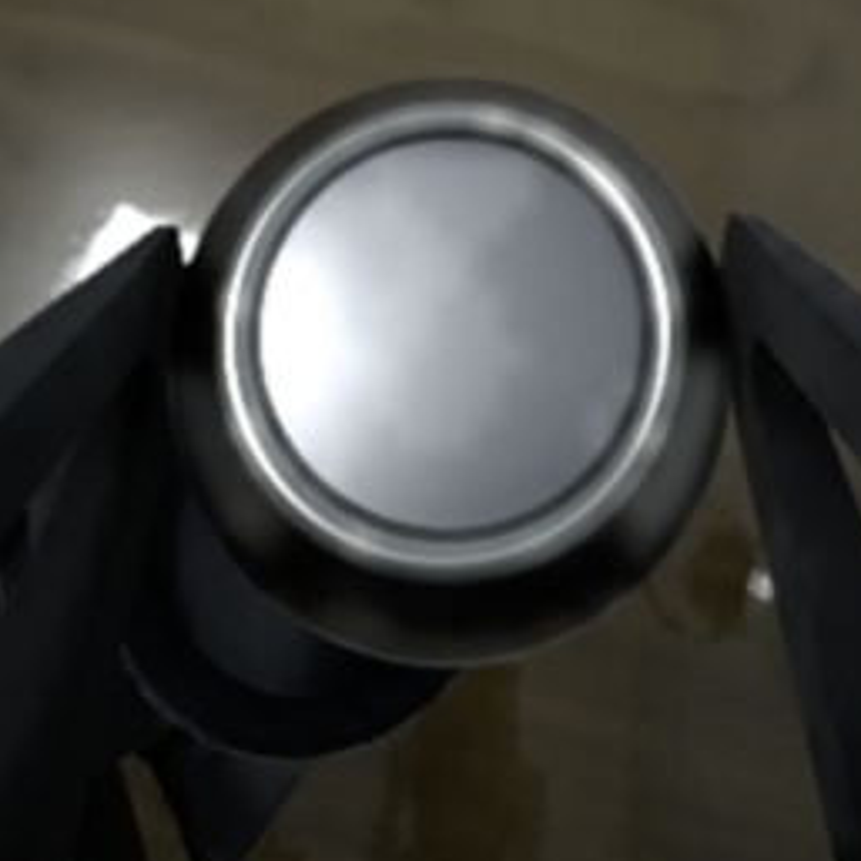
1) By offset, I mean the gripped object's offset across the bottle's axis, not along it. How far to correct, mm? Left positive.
20 mm
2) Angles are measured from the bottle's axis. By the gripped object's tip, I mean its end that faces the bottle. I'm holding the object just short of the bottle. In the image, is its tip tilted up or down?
Down
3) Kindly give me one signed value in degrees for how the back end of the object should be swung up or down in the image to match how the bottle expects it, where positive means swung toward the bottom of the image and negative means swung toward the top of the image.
+4°
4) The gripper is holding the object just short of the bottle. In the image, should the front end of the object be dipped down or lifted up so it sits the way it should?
up
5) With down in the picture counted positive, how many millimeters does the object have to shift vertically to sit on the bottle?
17 mm
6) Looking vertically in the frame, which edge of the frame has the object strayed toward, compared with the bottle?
The top edge
